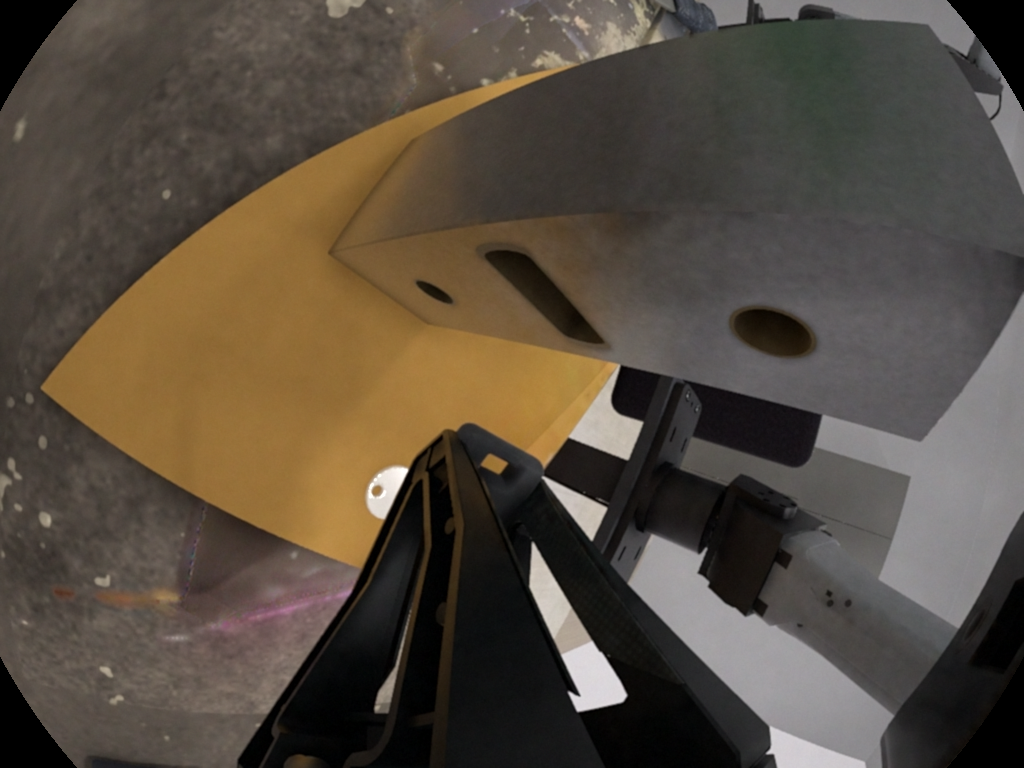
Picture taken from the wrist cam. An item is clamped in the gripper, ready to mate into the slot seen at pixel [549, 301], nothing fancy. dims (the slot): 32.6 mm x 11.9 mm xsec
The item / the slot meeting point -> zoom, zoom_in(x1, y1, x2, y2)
zoom_in(360, 220, 740, 600)
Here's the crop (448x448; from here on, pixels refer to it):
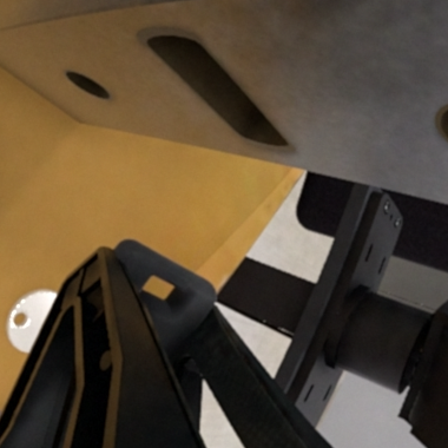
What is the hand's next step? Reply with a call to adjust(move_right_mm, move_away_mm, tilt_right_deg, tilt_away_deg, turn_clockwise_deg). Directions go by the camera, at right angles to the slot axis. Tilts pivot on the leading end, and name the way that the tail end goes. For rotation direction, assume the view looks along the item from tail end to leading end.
adjust(-5.9, -17.3, 10, -14, 14)
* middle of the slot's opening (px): (223, 96)
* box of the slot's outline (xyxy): [137, 33, 293, 149]
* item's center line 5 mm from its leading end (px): (161, 283)
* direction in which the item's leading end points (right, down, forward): [0.59, -0.80, -0.09]
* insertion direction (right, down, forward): [0.44, -0.88, 0.15]
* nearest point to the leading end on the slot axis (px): (147, 246)
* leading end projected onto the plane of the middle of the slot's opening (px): (238, 139)
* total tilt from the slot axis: 17 degrees
